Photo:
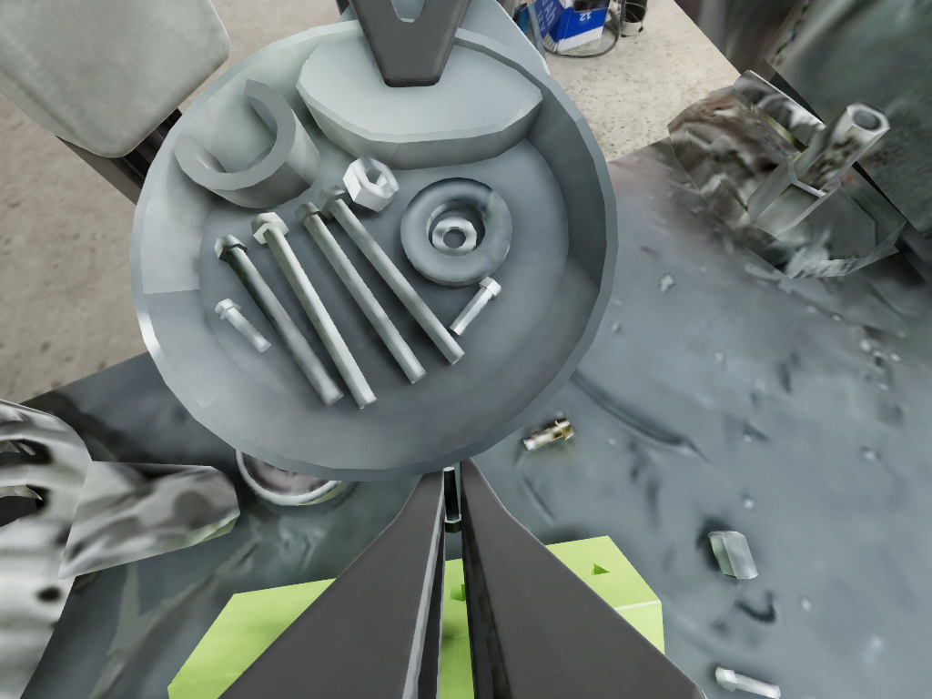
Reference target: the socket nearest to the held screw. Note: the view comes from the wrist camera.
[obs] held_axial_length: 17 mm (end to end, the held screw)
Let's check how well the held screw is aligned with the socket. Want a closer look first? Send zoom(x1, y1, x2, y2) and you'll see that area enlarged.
zoom(390, 450, 620, 680)
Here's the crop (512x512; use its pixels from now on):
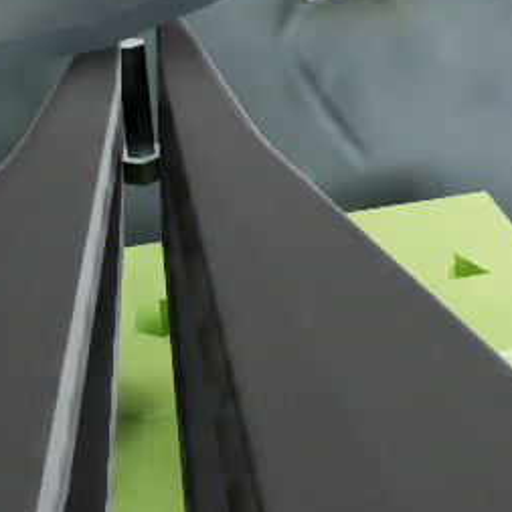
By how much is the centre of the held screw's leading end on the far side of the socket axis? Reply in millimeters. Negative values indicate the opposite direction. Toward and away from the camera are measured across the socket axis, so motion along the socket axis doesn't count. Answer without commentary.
-0.7
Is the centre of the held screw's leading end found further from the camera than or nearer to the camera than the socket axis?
nearer
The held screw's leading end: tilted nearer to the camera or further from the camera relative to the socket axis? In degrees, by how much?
nearer, 5.3°
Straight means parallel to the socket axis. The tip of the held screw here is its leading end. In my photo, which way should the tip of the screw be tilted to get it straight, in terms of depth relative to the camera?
Away from the camera
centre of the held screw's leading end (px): (143, 176)
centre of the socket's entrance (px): (161, 317)
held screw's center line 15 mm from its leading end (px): (131, 55)
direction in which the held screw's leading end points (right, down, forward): [0.10, 0.99, 0.00]
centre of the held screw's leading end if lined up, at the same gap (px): (144, 173)
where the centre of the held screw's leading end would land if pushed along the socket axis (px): (160, 321)
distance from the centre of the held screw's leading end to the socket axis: 0.7 mm
